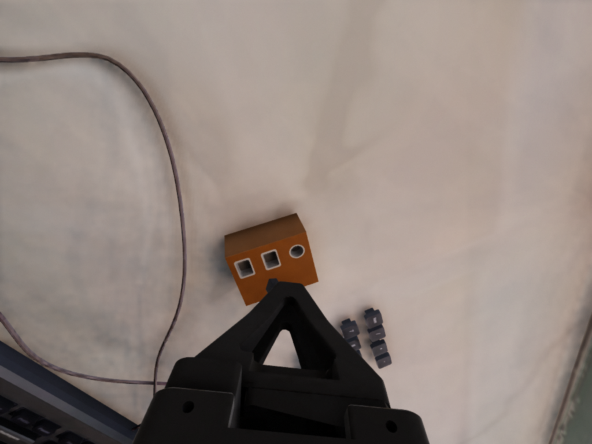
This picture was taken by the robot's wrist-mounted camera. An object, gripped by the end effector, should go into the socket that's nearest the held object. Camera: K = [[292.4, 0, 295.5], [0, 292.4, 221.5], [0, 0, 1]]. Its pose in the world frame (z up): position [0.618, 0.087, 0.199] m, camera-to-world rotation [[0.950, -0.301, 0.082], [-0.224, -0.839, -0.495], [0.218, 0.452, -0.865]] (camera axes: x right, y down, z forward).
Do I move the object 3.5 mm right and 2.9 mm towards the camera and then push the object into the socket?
No. Swing the object's tail end 13° left and 6° towards the camera, pivoting on its leading end. Twist it 31° counterclockwise, as seen from its tail end. Then make that move, and slide it straight in.

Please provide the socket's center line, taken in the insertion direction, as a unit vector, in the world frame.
[0.00, 0.00, -1.00]

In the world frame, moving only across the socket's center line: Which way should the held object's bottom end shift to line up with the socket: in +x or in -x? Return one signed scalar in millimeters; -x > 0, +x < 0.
-3.7

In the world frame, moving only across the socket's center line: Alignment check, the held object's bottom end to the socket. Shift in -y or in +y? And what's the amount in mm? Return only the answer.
2.6 mm +y

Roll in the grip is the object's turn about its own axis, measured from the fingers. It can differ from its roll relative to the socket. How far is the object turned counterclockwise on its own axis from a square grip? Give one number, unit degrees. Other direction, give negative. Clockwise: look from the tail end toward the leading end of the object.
-12

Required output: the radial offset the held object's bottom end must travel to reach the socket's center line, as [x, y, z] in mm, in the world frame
[3.7, 2.6, 0.0]
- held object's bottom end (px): [271, 284]
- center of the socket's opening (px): [271, 259]
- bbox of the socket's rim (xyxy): [262, 250, 279, 268]
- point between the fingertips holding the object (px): [289, 294]
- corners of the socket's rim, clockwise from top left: [262, 254], [275, 250], [279, 264], [267, 268]
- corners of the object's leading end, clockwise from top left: [269, 278], [277, 278], [273, 289], [265, 290]
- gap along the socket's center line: 20.2 mm
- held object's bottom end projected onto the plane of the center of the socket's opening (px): [266, 264]
